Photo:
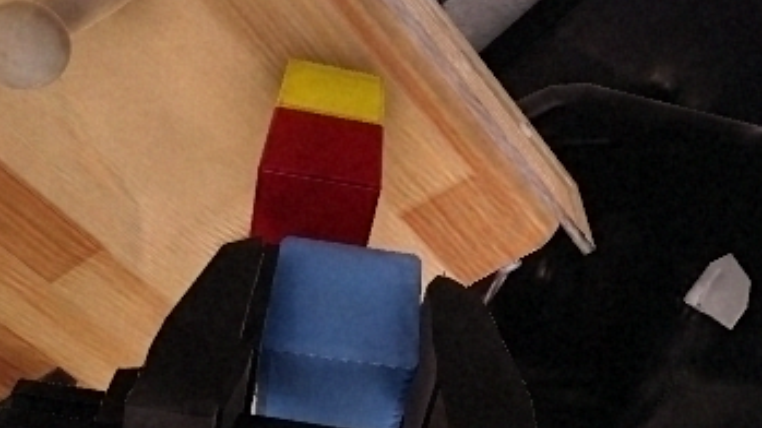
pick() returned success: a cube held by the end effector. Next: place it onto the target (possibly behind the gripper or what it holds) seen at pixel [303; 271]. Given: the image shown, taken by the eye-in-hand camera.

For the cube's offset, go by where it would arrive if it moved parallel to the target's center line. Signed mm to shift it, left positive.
10 mm

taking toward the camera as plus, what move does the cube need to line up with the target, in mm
-16 mm

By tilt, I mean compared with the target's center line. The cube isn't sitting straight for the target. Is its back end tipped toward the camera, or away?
Away

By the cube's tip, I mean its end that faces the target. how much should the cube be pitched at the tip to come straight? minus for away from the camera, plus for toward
-7.7°

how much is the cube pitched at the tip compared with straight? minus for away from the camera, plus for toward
+7.7°
